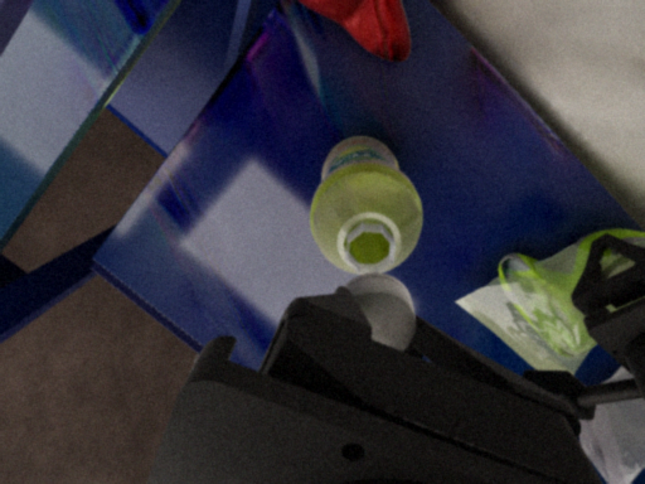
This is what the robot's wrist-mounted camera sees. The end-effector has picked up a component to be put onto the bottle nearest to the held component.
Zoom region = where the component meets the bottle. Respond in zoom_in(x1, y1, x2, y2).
zoom_in(280, 180, 450, 350)
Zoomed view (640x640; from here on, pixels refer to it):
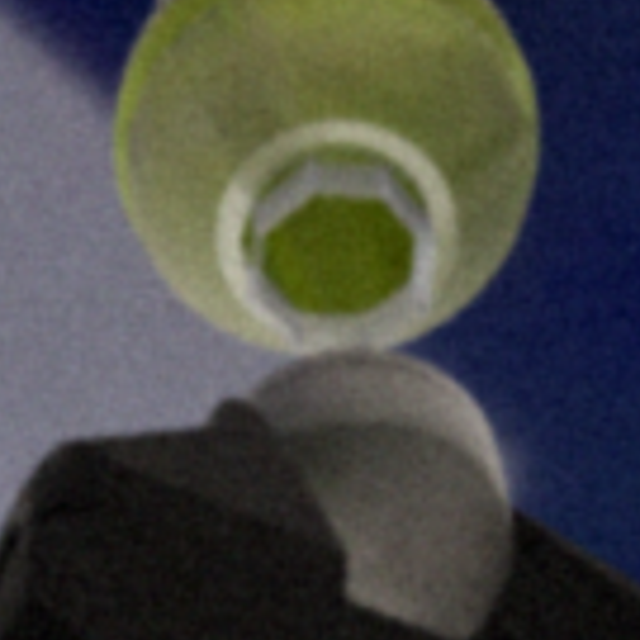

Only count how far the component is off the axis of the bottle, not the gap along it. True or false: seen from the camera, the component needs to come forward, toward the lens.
True
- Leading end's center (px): (355,475)
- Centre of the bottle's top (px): (340,272)
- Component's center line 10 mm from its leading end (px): (360,524)
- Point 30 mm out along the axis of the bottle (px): (349,365)
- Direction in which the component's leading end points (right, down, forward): [0.06, -0.37, 0.93]
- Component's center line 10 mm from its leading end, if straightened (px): (359,518)
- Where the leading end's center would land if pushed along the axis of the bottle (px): (344,357)
